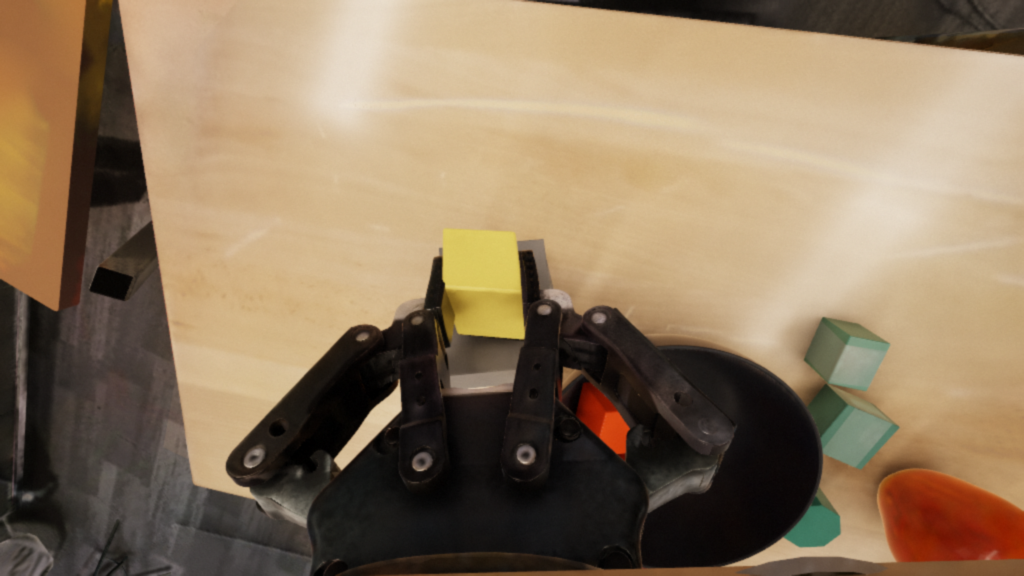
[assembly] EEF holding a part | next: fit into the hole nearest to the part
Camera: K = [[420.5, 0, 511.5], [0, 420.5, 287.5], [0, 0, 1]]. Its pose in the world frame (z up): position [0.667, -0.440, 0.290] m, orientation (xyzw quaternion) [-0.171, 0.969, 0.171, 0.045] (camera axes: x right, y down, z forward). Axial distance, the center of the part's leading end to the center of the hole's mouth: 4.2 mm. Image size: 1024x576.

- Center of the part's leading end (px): (489, 308)
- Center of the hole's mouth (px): (489, 305)
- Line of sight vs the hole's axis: 22.1°
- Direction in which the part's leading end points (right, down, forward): [0.05, 0.57, 0.82]
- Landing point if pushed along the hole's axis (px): (489, 311)
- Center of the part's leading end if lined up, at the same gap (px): (489, 301)
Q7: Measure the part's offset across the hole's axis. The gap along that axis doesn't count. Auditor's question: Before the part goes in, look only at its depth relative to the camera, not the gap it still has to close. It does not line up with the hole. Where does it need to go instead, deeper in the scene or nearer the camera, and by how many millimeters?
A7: Deeper in the scene, 3.4 mm
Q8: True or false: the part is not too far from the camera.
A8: True
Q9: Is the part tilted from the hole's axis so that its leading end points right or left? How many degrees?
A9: 0.6° right
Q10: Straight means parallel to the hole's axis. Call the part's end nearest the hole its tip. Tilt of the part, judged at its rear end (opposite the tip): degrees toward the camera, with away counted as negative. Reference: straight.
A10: -10.9°
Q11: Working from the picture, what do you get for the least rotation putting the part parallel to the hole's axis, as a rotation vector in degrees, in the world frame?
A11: [-9, -5, -3]
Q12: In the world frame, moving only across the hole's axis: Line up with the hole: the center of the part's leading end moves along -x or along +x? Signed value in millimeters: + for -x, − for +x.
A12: -1.3
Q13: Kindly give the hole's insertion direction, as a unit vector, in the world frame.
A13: [-0.12, 0.68, -0.73]
